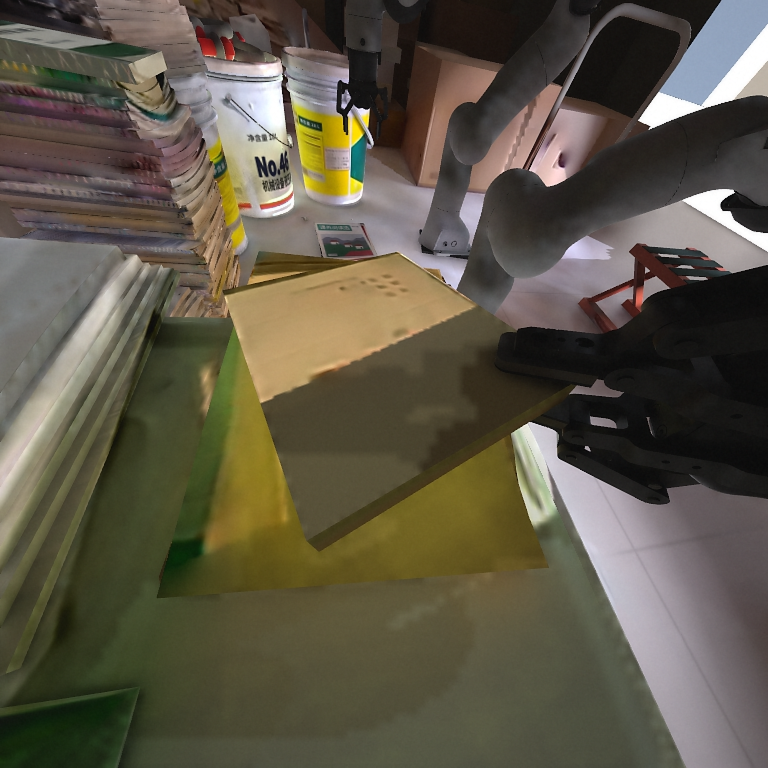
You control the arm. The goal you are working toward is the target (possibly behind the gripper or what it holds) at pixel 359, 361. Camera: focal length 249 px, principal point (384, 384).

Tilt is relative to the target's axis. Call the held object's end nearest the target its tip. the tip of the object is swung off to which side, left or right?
right
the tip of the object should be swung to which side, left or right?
left
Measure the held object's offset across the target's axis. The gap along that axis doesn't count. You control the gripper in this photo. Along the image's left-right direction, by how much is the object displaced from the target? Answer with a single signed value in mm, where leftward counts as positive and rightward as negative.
-8.1 mm
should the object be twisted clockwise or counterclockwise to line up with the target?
clockwise
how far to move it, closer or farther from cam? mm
farther, 7.9 mm
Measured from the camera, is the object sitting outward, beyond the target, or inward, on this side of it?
Inward
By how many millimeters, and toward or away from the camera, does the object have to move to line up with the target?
7.9 mm away from the camera.
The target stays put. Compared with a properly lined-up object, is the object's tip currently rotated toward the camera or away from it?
The tip is rotated 8° toward the camera.
